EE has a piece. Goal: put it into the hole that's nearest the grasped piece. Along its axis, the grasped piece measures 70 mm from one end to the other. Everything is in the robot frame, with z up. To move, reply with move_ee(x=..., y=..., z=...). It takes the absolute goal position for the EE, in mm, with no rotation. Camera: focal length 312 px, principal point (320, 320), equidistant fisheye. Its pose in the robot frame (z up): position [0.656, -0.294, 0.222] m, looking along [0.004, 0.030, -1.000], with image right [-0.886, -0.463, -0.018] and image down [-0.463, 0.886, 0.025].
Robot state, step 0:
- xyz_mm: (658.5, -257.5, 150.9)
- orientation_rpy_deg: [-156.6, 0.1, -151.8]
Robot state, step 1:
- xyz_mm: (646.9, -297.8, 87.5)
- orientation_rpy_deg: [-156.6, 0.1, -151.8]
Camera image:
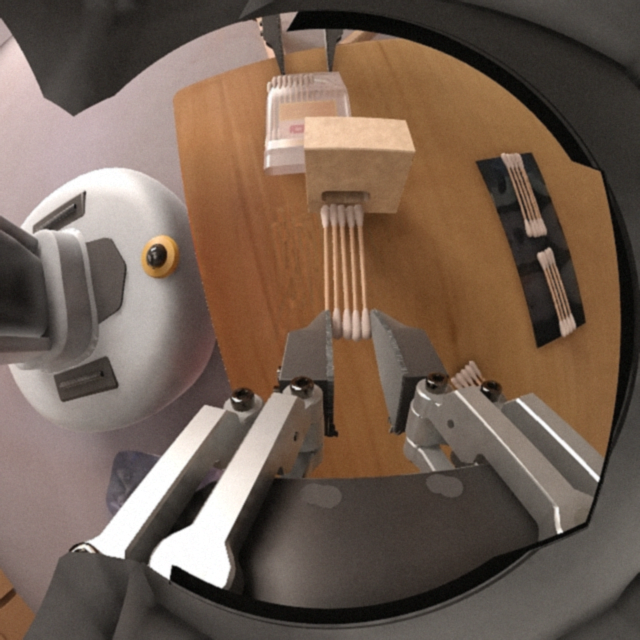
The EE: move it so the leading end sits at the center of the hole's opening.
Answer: move_ee(x=646.8, y=-300.9, z=92.0)
